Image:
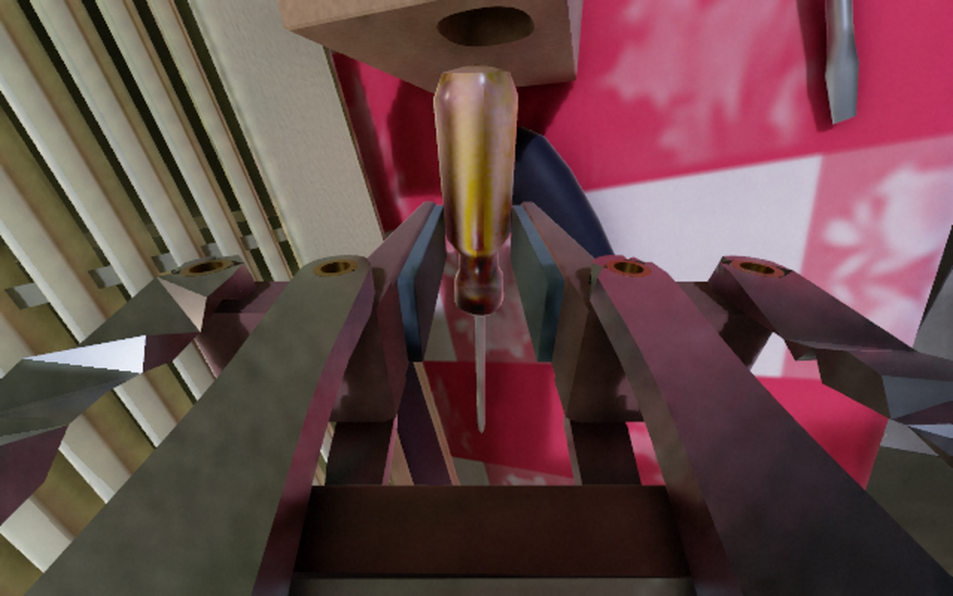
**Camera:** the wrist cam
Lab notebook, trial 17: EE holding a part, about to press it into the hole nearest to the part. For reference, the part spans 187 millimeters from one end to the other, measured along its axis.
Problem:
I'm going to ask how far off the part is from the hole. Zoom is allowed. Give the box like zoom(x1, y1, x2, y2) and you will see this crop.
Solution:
zoom(210, 0, 700, 490)
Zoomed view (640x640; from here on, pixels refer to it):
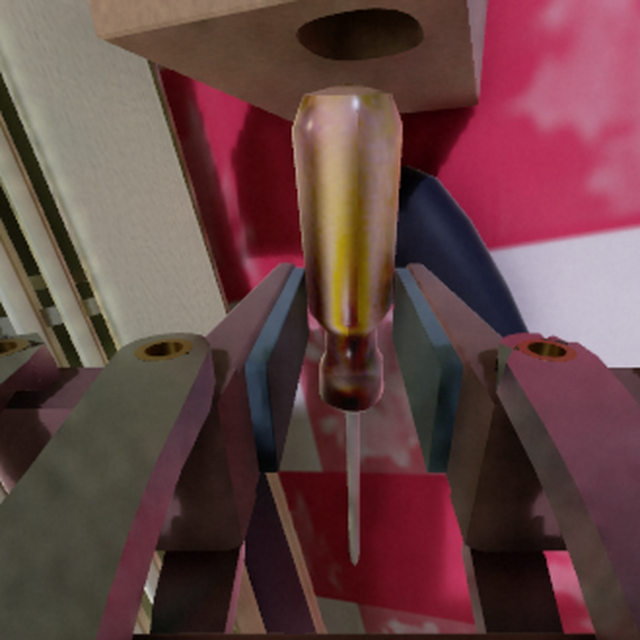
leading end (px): (347, 82)
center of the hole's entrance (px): (361, 38)
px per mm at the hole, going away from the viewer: 2.1
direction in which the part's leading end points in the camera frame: [-0.02, -0.79, -0.61]
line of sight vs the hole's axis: 73°
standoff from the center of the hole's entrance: 6.5 mm
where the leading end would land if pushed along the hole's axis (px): (346, 42)
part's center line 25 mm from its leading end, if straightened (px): (350, 216)

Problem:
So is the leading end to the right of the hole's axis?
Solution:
no

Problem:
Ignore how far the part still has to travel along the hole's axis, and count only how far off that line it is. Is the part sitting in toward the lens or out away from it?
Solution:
out

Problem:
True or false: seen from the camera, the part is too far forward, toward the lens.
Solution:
False

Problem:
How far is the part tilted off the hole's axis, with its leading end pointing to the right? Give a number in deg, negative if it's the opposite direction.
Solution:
1

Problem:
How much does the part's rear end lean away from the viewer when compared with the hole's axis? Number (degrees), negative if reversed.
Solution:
13

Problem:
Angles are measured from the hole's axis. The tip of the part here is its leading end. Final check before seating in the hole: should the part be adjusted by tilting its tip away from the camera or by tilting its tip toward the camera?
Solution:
It should be adjusted by tilting its tip 13° away from the camera.
